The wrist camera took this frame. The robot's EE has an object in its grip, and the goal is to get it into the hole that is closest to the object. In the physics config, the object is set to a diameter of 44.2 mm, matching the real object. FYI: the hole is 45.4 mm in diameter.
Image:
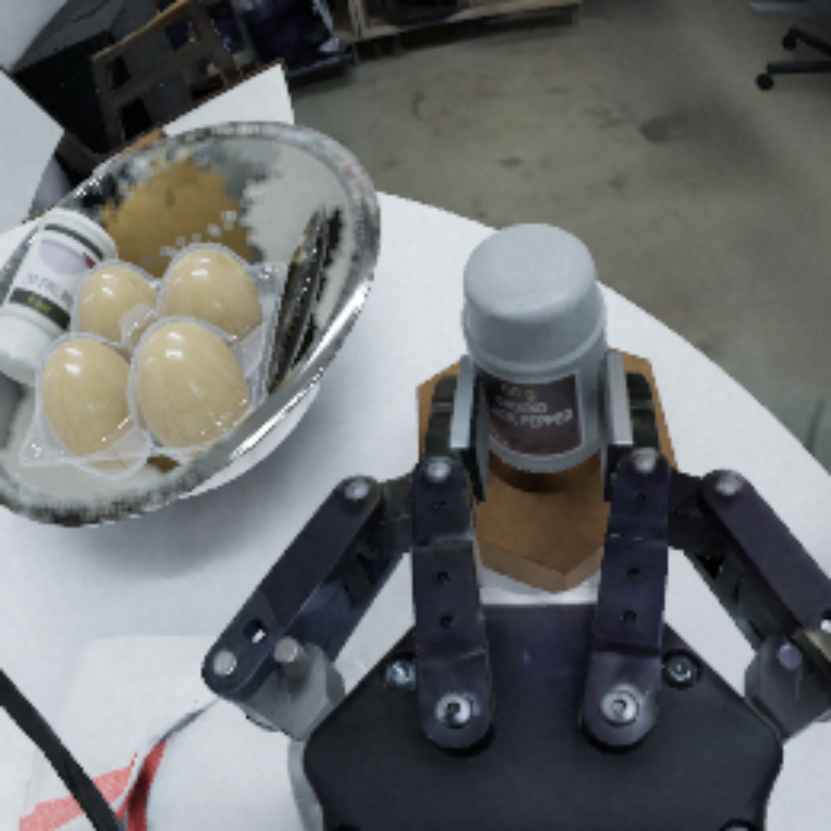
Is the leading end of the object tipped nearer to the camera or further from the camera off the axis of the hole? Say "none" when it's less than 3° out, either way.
none
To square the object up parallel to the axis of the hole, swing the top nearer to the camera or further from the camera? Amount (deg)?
1° nearer
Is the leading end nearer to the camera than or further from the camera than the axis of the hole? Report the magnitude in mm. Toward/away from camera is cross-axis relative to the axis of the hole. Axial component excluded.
0.2 mm further
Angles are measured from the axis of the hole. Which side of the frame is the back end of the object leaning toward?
Left
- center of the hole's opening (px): (543,432)
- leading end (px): (545,411)
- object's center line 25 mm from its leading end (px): (540,368)
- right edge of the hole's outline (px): (609,432)
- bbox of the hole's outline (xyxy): [478, 377, 609, 493]
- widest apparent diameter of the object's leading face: 136 px
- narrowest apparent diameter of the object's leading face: 117 px
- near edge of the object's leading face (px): (545,473)
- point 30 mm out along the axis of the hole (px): (543,387)
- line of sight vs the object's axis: 30°
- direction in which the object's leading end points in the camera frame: [0.04, 0.54, 0.84]
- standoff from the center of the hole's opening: 14.7 mm
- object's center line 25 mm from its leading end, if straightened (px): (546,369)
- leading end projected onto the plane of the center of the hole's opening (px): (545,432)
